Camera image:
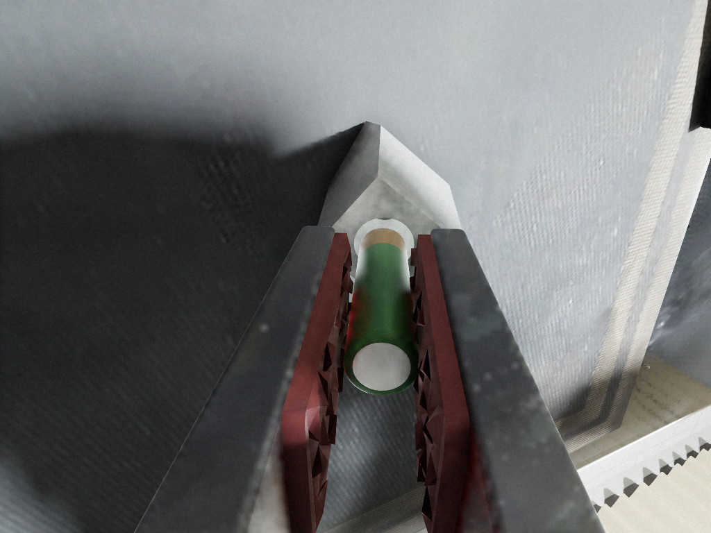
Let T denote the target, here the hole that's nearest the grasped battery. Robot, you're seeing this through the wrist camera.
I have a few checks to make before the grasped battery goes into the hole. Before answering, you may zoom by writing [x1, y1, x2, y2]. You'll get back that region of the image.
[270, 170, 500, 400]
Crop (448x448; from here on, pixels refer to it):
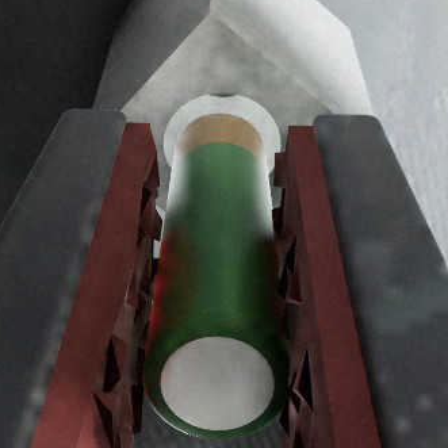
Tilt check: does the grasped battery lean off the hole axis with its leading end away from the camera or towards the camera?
away
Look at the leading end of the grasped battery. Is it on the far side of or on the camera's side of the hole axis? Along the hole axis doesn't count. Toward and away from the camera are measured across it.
camera's side
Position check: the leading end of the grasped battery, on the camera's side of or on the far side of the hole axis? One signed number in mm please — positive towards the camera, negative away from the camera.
2.2
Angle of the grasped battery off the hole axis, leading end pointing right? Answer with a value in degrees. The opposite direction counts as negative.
0
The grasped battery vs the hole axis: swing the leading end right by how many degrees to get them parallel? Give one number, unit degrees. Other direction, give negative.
0
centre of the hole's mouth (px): (221, 145)
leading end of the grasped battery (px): (219, 149)
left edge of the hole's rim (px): (163, 144)
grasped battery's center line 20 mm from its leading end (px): (218, 226)
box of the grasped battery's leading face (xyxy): [176, 108, 263, 189]
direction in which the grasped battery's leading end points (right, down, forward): [0.06, -0.40, 0.91]
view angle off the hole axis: 30 deg
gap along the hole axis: 4.7 mm
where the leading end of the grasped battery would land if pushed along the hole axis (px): (220, 129)
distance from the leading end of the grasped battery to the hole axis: 2.2 mm
